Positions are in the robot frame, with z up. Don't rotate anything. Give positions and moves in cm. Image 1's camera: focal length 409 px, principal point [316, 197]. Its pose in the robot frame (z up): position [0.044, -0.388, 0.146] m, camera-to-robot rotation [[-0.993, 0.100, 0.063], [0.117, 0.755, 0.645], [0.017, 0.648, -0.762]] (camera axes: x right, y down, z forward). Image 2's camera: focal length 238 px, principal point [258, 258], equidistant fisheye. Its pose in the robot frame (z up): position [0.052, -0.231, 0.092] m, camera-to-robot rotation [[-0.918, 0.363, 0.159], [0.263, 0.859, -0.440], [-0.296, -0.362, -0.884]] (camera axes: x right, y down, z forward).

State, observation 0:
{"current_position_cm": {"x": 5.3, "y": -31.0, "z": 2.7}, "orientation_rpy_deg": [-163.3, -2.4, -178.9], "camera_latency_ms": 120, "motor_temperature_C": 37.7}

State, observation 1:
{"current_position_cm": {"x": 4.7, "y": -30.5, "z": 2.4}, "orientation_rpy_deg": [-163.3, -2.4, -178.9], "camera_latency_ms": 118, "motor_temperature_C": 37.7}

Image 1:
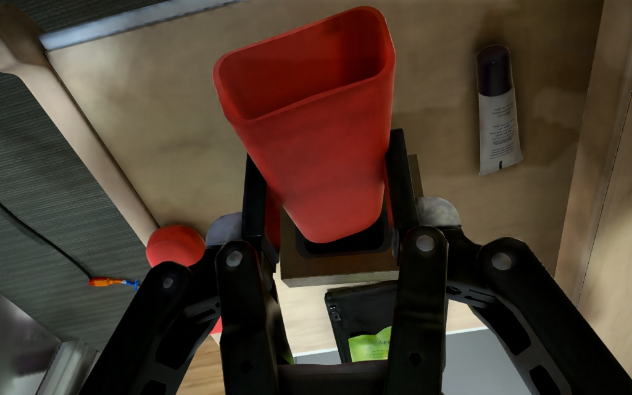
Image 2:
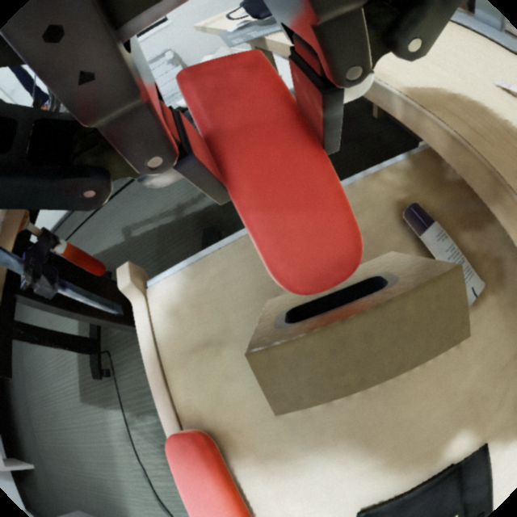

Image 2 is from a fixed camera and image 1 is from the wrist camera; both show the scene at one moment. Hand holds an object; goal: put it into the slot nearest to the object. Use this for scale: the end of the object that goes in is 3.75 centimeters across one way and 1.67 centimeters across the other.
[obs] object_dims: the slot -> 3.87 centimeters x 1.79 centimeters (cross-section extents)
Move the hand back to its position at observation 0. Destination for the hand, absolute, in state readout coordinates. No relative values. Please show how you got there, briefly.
Now at {"x": 4.7, "y": -30.5, "z": 2.4}
Move by {"x": 0.6, "y": -0.5, "z": 0.3}
x: 4.7 + 0.6 = 5.3
y: -30.5 - 0.5 = -31.0
z: 2.4 + 0.3 = 2.7
Final answer: {"x": 5.3, "y": -31.0, "z": 2.7}
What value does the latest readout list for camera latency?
118 ms
